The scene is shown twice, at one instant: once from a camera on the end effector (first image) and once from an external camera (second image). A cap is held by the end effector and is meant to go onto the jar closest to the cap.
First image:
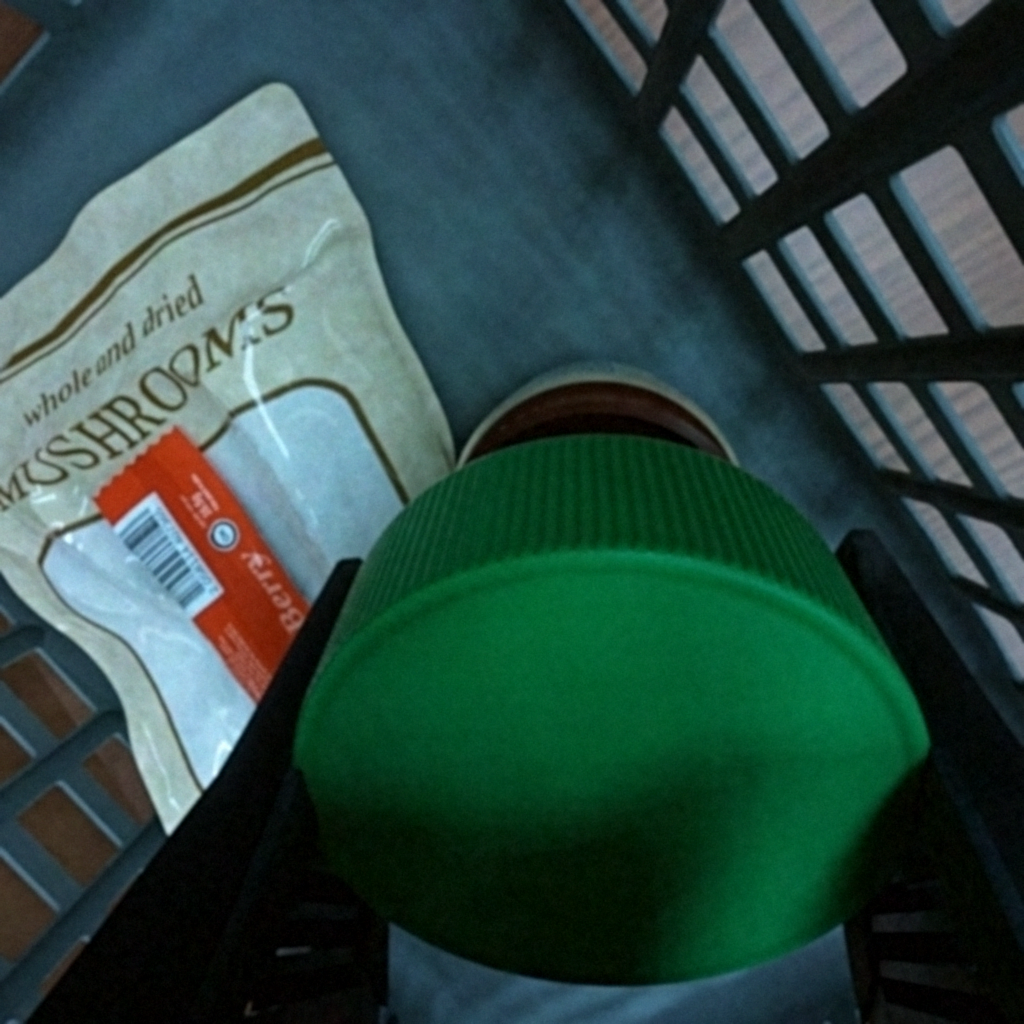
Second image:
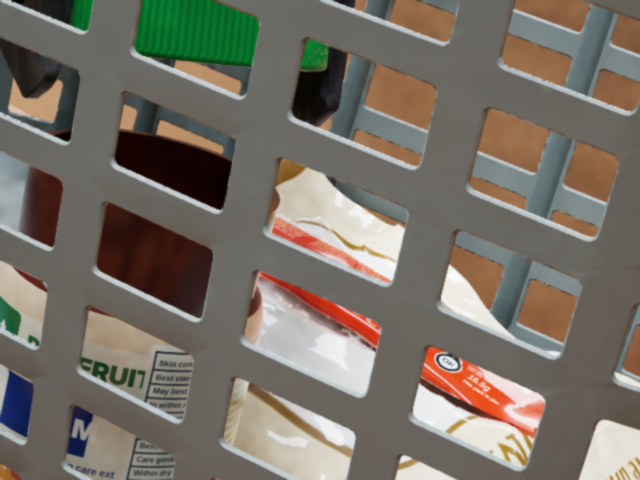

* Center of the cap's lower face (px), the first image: [591, 663]
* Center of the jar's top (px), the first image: [594, 569]
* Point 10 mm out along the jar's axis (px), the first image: [594, 589]
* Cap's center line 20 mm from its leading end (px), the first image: [597, 782]
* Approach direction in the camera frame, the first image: [0.11, -0.24, 0.96]
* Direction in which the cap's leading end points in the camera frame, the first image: [0.07, -0.47, 0.88]
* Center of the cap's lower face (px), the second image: [179, 53]
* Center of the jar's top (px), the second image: [157, 171]
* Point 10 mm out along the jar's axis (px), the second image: [166, 130]
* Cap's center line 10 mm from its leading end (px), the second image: [183, 9]
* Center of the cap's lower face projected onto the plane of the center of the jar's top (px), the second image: [154, 164]
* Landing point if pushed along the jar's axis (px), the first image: [591, 591]

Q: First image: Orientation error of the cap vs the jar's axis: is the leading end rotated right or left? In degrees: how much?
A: Left, 1 degree

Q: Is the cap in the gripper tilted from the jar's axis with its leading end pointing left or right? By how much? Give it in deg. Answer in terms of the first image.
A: Left, 1 degree

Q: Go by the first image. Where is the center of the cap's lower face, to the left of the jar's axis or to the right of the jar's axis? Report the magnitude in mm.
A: Left, 0.6 mm

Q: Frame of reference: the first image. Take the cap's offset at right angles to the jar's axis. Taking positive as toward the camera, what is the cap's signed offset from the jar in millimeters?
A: -4.1 mm

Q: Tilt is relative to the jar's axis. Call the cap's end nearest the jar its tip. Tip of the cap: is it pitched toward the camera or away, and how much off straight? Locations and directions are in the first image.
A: Toward, 14°
